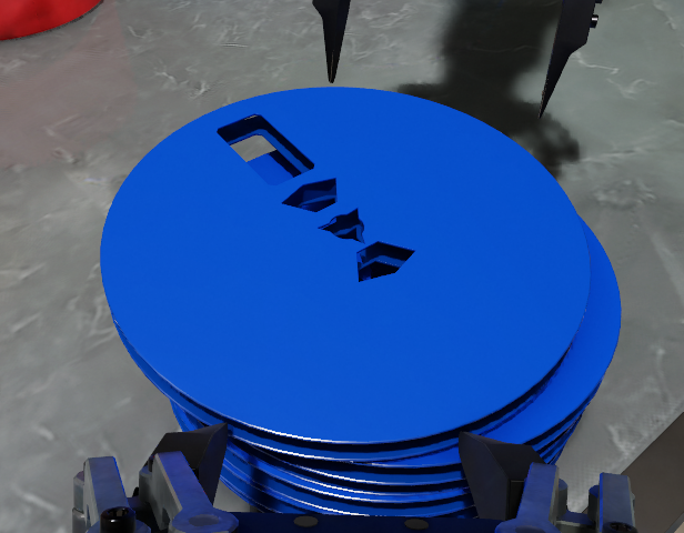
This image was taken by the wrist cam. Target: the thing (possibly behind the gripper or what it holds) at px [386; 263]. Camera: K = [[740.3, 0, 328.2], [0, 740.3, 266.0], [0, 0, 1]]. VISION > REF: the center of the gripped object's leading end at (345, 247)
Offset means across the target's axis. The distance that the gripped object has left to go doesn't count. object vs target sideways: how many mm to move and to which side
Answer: 16.3 mm, right

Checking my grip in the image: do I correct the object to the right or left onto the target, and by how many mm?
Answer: Right, 16.3 mm

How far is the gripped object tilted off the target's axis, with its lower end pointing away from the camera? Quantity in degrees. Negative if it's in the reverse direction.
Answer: 3.8

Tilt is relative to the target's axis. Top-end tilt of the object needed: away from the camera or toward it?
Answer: The top end needs tilting 3.8° away from the camera.

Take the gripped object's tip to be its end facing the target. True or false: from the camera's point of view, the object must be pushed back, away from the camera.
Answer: True

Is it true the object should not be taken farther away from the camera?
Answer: No

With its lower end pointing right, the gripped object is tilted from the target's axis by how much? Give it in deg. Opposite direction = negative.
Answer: -1.2

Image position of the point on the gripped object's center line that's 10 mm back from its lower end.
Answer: (346, 229)

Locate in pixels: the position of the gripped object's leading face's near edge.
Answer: (324, 461)

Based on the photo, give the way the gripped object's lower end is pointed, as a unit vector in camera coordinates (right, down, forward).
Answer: [-0.03, 0.67, 0.74]

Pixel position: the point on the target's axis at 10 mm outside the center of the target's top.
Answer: (388, 245)

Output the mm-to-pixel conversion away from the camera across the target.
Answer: 1.8

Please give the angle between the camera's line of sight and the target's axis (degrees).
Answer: 46.3°

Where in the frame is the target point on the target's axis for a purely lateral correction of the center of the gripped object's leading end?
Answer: (387, 247)

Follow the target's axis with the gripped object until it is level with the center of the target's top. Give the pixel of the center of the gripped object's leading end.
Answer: (344, 264)
